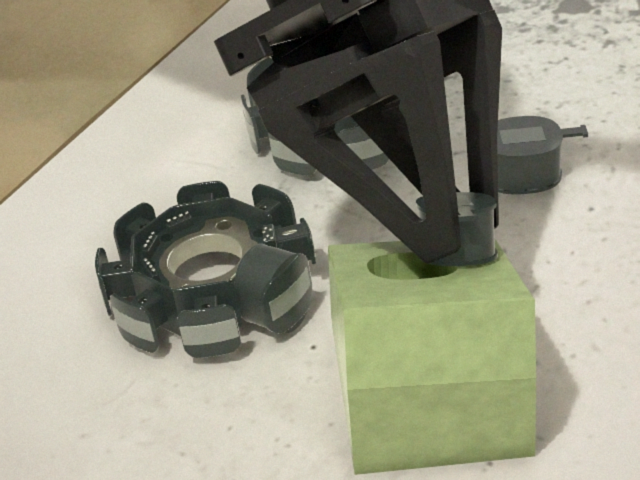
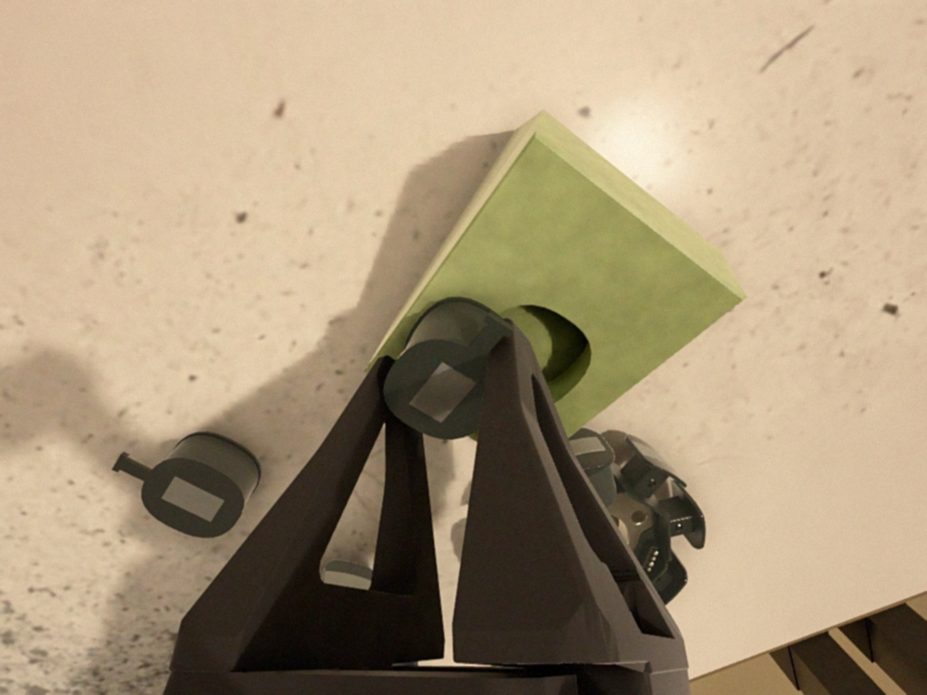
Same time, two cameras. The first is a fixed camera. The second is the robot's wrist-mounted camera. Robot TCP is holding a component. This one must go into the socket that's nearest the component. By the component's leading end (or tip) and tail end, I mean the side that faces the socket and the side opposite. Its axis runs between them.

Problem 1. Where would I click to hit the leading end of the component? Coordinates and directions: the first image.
(457, 255)

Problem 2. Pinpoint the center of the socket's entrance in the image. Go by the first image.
(412, 265)

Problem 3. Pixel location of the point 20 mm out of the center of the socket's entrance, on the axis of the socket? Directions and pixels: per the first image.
(410, 211)

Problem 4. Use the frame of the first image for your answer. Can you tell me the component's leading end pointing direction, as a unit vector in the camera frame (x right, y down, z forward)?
[0.05, 0.97, 0.22]

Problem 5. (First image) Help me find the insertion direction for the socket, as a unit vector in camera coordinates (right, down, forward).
[0.05, 0.97, 0.25]

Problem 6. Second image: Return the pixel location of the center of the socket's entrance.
(525, 362)

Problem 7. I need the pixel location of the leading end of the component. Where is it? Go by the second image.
(458, 347)

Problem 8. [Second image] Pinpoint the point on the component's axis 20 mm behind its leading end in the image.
(442, 392)

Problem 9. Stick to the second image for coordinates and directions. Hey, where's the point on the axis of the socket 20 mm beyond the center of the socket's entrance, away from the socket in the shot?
(517, 408)

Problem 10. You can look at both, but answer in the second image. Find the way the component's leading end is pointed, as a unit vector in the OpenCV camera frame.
[0.21, -0.58, 0.79]

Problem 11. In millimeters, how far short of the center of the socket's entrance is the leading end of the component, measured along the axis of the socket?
0.4 mm

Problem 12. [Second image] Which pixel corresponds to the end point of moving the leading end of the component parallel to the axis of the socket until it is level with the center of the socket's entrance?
(459, 346)

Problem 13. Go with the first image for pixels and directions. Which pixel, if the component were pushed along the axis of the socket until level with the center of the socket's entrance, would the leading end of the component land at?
(457, 256)

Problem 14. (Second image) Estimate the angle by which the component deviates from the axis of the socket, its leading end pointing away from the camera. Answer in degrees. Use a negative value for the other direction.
-2

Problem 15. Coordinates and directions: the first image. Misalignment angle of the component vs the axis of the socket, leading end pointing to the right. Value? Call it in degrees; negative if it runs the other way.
0

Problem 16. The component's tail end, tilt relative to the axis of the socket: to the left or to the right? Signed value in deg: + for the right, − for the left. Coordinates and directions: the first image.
0

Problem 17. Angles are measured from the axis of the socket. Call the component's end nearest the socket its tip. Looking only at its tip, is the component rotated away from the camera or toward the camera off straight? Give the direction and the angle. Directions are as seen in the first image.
Toward the camera, 2°

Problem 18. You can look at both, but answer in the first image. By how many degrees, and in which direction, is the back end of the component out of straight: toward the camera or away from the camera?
2°, away from the camera
